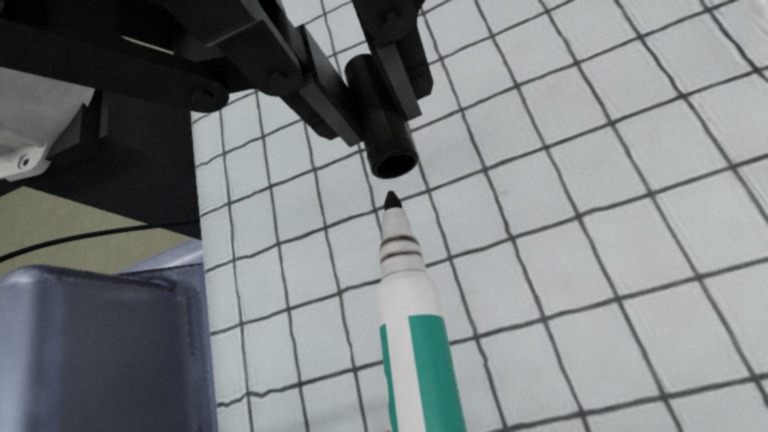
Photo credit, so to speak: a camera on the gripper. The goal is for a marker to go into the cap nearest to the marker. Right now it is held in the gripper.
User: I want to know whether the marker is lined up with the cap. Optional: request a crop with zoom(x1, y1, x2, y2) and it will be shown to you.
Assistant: zoom(280, 120, 460, 300)
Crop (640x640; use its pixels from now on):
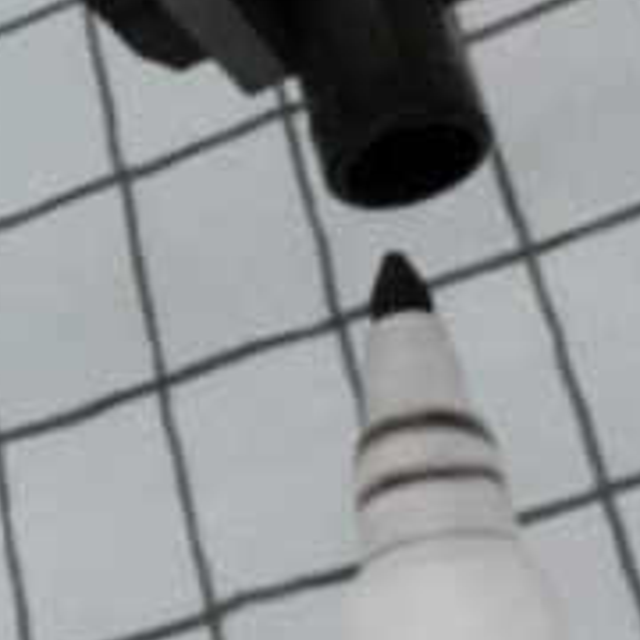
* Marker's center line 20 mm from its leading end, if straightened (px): [463, 469]
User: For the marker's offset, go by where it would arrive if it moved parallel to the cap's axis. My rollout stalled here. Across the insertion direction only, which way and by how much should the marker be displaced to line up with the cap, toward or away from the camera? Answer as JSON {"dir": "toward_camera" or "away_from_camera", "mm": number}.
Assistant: {"dir": "away_from_camera", "mm": 4}
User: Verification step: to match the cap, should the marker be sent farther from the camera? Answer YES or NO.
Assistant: YES
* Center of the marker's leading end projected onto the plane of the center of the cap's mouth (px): [362, 159]
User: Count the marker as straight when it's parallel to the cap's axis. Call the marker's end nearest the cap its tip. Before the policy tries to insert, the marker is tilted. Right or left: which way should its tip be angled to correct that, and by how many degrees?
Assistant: Left, 7 degrees
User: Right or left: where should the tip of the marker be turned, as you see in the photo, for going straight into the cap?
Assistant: left
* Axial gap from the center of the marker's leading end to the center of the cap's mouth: 10 mm
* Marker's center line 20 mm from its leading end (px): [426, 462]
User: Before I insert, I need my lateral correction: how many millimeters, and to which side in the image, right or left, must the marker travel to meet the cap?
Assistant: 4 mm, right
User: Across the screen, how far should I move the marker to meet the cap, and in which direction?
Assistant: 4 mm to the right
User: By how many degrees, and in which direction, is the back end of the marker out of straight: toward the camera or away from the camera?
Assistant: 10°, toward the camera
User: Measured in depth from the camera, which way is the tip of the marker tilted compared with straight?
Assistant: Away from the camera
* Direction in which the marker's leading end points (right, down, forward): [-0.12, -0.84, 0.53]
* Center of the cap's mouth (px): [411, 164]
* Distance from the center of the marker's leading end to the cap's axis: 5 mm
